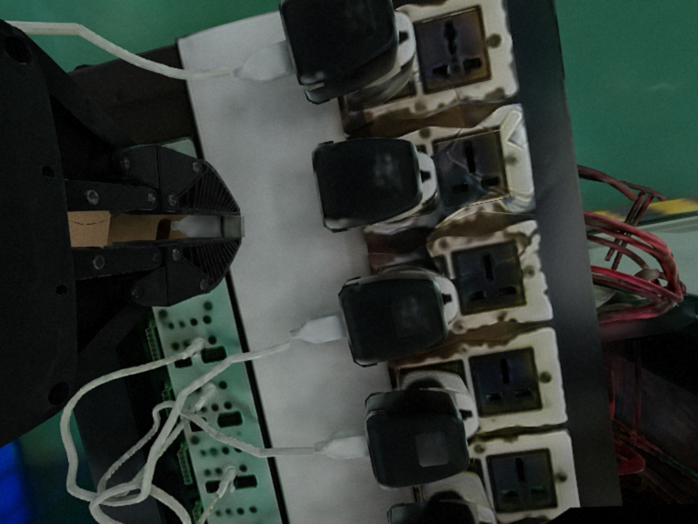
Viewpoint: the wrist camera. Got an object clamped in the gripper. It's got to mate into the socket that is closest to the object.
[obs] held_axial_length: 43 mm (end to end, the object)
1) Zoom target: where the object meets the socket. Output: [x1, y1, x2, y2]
[130, 160, 260, 290]
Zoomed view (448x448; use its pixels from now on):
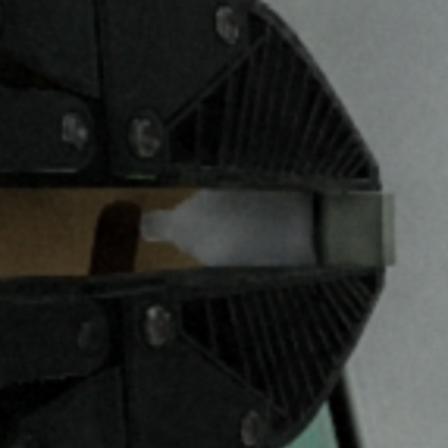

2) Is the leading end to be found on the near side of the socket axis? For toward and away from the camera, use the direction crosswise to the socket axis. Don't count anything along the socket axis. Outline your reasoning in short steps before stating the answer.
Leading end at (148, 226), socket at (113, 262)
Gap along the axis ≈ 2.4 mm
Pushed straight in, it lands at (135, 222)
Its miss has a component of 10.6 px to the far side
Scale that way ≈ 3.46 px/mm
Offset = 10.6 / 3.46 = 3.1 mm
Answer: No

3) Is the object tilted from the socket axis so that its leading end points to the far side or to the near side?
Far side

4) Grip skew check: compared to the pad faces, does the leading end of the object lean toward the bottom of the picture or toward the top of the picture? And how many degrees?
Up, 1°

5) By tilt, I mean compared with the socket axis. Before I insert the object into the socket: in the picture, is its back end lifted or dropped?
Lifted

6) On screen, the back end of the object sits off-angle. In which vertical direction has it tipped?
Up
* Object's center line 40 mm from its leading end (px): (371, 229)
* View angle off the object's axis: 54°
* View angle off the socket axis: 59°
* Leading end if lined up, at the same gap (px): (127, 265)
